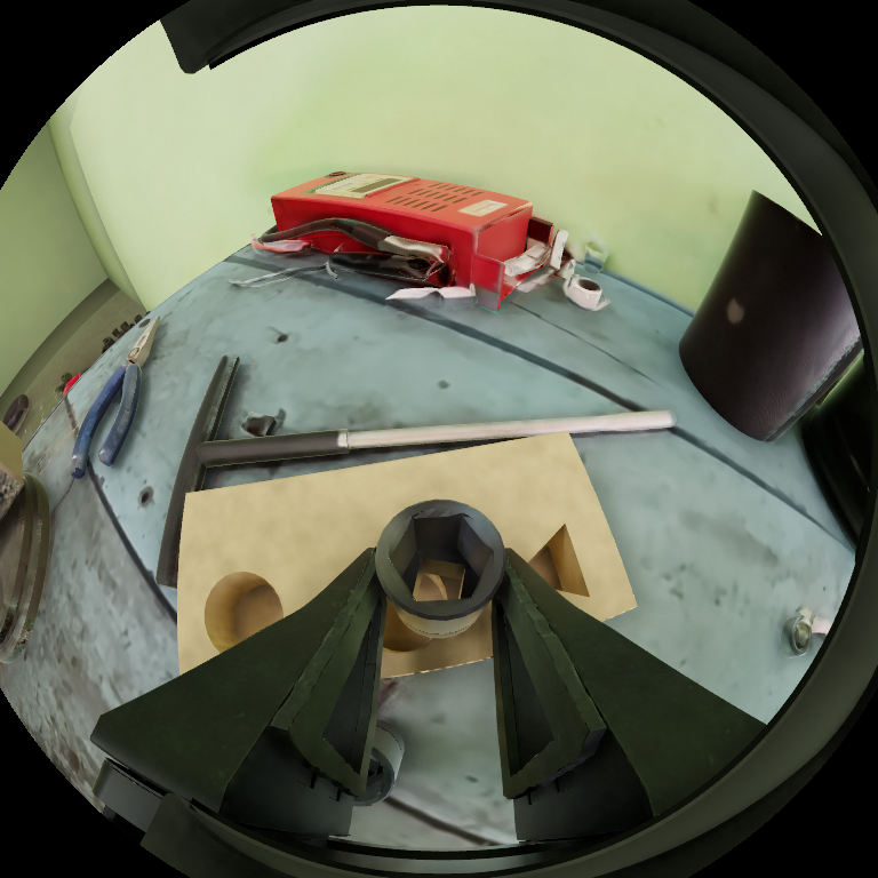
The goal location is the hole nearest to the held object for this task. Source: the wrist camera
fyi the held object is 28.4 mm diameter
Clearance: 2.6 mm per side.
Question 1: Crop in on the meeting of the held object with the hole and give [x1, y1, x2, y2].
[300, 460, 600, 760]
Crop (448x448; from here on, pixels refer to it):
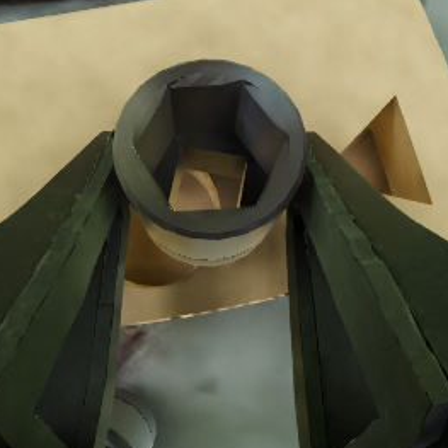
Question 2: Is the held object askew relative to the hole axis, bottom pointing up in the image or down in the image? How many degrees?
5° down
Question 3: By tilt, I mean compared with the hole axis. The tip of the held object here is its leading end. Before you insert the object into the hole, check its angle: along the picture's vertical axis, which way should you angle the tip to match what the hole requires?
Up
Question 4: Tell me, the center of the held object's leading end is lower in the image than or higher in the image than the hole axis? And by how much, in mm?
2.4 mm higher
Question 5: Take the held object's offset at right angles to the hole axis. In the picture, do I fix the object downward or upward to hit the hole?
Fix it downward in the picture.
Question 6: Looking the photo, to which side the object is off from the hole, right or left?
Right
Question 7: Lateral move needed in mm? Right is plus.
-13.9 mm
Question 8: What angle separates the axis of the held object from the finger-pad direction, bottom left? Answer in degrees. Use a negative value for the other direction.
0
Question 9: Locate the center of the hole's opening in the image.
(143, 213)
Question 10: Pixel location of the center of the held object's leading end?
(207, 201)
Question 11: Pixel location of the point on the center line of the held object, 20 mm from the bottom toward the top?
(208, 176)
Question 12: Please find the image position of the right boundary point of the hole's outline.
(221, 214)
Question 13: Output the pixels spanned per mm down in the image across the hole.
4.4
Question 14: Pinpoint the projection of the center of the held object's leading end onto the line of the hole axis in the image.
(140, 210)
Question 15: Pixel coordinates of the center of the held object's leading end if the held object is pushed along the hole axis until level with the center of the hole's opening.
(207, 204)
